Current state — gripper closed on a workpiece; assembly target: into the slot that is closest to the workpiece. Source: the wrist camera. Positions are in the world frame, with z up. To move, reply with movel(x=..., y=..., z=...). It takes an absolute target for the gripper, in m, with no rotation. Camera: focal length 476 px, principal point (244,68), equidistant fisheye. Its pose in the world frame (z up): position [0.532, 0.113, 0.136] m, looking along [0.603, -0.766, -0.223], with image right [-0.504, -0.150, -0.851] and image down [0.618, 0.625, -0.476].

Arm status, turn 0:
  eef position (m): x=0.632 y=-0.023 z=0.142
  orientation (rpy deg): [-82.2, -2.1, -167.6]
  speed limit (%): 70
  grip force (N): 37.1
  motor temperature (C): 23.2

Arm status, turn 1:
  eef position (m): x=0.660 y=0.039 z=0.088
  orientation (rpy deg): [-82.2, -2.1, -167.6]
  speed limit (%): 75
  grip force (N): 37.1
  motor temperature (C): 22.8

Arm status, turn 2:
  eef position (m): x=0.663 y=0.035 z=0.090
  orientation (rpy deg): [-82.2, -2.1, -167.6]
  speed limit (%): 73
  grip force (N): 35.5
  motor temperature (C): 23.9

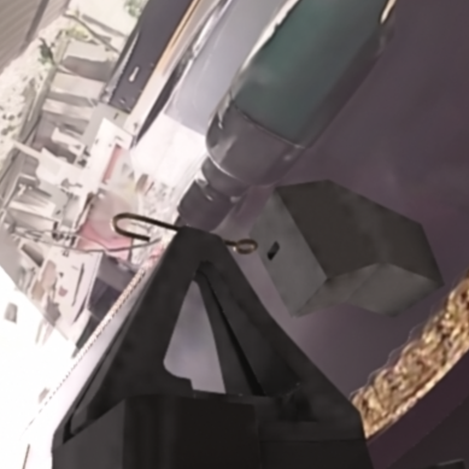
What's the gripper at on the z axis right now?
0.090

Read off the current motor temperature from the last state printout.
23.9 C

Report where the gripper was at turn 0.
x=0.632 y=-0.023 z=0.142

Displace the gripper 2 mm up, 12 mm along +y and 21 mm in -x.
movel(x=0.642, y=0.047, z=0.092)
